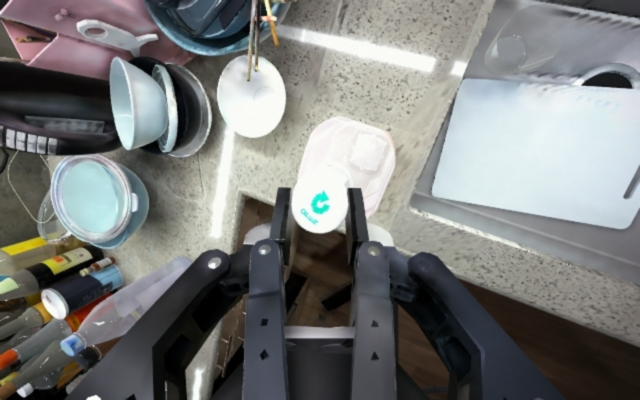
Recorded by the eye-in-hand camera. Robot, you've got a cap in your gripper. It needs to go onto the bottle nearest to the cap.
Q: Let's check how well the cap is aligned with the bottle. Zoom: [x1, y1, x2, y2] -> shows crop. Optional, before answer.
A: [270, 140, 370, 240]
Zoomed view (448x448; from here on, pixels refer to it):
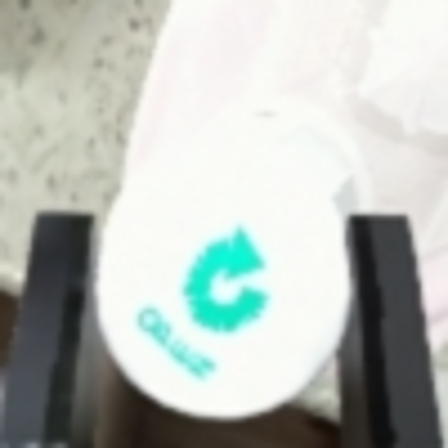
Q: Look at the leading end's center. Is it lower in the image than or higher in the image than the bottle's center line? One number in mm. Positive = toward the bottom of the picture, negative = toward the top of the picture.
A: 2.6
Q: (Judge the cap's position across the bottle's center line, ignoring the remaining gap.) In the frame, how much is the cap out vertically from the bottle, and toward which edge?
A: 2.6 mm, toward the bottom edge
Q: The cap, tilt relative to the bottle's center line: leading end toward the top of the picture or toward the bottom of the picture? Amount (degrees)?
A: Down, 2 degrees
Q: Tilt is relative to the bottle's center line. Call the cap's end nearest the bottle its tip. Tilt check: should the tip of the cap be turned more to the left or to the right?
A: right
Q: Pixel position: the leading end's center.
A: (224, 255)
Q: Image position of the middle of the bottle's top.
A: (237, 226)
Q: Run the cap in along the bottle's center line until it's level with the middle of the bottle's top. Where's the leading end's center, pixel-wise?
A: (236, 244)
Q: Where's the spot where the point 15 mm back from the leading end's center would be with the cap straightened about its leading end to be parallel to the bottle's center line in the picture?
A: (191, 285)
